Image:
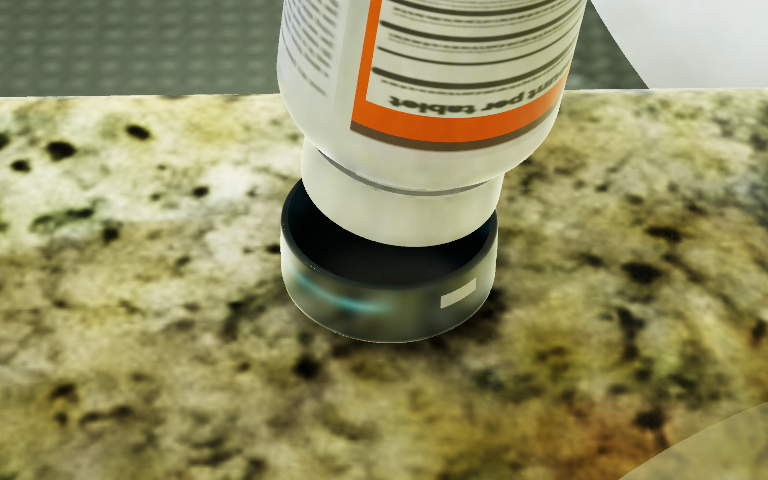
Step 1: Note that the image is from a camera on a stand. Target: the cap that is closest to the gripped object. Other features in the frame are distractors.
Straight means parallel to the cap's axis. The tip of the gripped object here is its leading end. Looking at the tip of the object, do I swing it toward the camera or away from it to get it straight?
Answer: Toward
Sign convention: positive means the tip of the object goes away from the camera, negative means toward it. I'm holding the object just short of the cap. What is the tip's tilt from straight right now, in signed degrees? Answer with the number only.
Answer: 3
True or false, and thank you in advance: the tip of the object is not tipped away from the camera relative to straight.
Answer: False
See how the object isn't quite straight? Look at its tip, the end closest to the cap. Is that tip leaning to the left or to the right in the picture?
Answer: Left
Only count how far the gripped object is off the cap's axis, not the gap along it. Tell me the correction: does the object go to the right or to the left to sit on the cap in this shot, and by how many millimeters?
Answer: To the left, 1.9 millimeters
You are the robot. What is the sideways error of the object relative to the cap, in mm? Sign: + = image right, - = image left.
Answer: +1.9 mm
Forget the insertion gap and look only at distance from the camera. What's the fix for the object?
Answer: Move it toward the camera.
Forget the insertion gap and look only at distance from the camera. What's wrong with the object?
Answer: Too far from the camera.
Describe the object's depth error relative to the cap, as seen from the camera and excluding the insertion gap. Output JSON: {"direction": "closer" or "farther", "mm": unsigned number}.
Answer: {"direction": "farther", "mm": 5.4}
